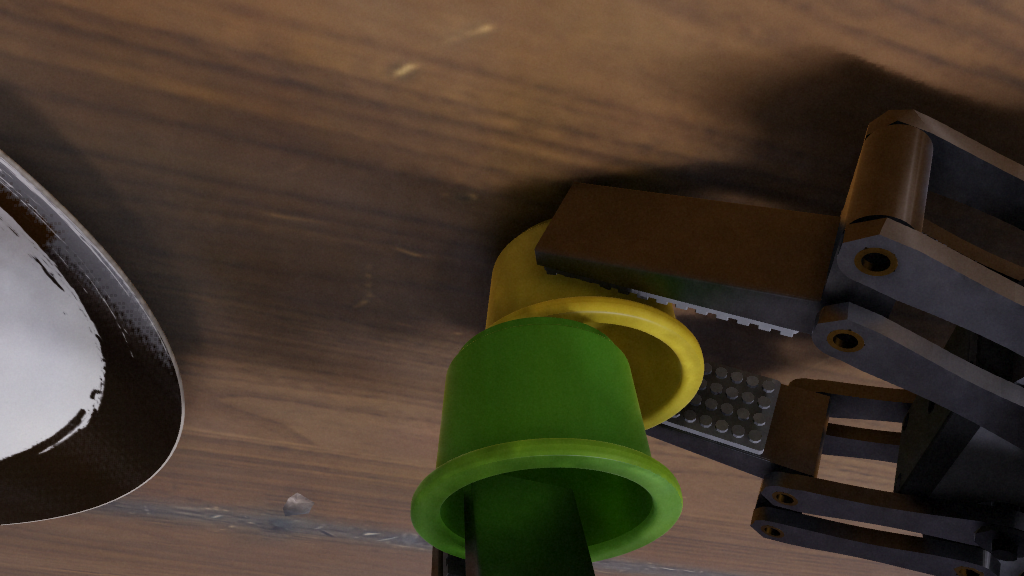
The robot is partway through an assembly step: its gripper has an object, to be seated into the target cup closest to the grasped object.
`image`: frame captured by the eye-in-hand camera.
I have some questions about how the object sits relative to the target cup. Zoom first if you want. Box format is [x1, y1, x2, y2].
[290, 46, 820, 576]
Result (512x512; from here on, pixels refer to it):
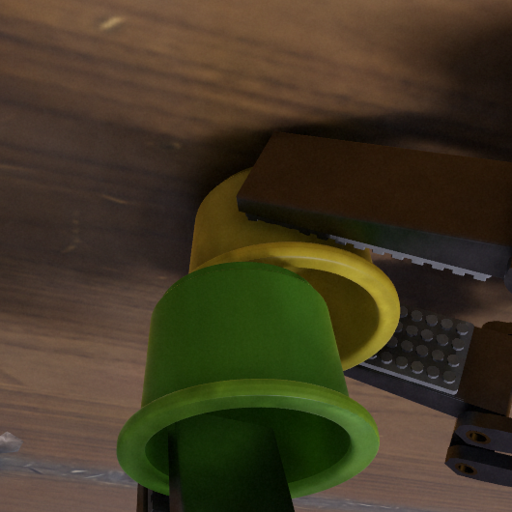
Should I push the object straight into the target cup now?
Not yet. Shift the object 10.0 mm to the right and 10.1 mm away from the viewer. Then slide it straight in.
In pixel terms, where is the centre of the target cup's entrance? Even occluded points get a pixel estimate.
(282, 327)
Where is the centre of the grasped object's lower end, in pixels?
(238, 311)
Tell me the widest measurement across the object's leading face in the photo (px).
161 px
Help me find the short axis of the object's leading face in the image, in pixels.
92 px
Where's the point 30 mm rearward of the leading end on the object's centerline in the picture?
(246, 437)
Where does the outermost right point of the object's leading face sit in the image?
(319, 305)
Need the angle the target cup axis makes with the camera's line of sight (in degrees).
57 degrees
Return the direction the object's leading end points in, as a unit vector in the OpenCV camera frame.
[-0.03, -0.75, 0.66]
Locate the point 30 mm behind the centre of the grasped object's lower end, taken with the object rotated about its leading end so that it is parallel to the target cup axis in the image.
(241, 437)
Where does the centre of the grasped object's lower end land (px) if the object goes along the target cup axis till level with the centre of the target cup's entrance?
(238, 304)
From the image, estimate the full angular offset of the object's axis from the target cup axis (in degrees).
2 degrees
